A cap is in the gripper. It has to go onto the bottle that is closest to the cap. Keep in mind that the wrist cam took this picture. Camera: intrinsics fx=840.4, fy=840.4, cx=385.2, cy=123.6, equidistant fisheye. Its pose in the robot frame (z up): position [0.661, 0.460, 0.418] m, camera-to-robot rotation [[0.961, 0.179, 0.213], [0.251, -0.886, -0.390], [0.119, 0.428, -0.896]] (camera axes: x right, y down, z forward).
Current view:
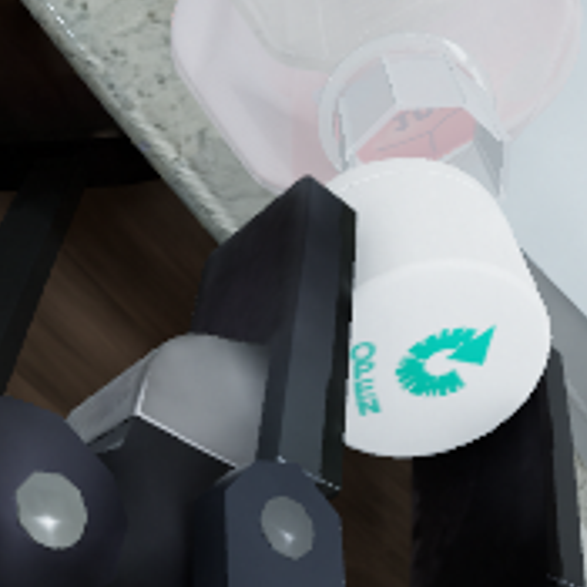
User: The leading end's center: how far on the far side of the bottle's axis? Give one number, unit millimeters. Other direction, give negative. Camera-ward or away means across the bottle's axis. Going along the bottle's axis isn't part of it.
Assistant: 0
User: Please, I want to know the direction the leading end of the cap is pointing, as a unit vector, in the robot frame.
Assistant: [-0.07, -0.05, -1.00]
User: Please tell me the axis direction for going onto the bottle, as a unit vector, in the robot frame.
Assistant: [0.00, 0.00, -1.00]
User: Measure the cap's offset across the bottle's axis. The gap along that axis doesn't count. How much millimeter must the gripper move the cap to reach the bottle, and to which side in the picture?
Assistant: 9 mm to the right
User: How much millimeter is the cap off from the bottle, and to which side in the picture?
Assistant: 9 mm to the left
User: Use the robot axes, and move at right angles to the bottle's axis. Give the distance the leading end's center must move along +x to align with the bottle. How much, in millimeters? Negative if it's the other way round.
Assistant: 8
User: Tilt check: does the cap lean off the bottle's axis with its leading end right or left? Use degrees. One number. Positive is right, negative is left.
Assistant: -5
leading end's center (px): (392, 264)
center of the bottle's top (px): (430, 174)
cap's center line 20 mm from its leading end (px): (426, 354)
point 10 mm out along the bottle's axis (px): (441, 207)
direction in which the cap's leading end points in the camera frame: [-0.19, -0.40, 0.90]
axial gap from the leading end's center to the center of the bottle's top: 20 mm
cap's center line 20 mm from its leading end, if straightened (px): (414, 359)
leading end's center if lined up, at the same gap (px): (453, 244)
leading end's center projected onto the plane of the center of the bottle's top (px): (376, 192)
